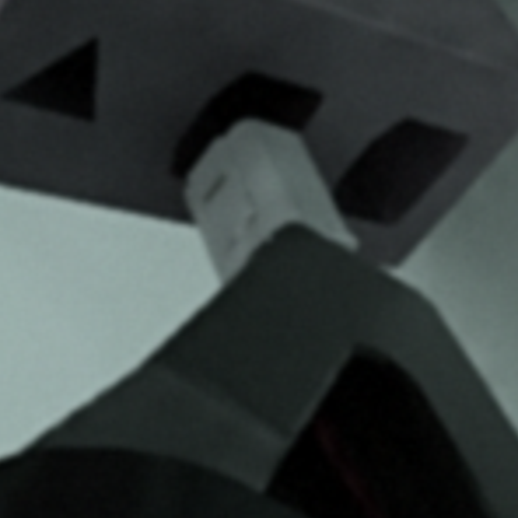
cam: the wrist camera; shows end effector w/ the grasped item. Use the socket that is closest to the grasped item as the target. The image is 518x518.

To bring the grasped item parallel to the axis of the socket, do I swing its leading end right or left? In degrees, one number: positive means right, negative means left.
-1
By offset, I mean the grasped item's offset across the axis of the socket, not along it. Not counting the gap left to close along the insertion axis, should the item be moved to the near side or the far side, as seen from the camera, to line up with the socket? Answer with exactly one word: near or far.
near
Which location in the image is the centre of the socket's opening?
(243, 133)
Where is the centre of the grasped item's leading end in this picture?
(238, 166)
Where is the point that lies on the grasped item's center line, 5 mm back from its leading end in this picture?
(255, 204)
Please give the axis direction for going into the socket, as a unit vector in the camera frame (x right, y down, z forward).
[-0.32, -0.65, 0.69]
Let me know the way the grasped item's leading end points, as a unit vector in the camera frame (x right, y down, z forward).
[-0.29, -0.63, 0.72]
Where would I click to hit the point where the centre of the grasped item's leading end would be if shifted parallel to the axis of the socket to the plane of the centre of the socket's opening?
(230, 149)
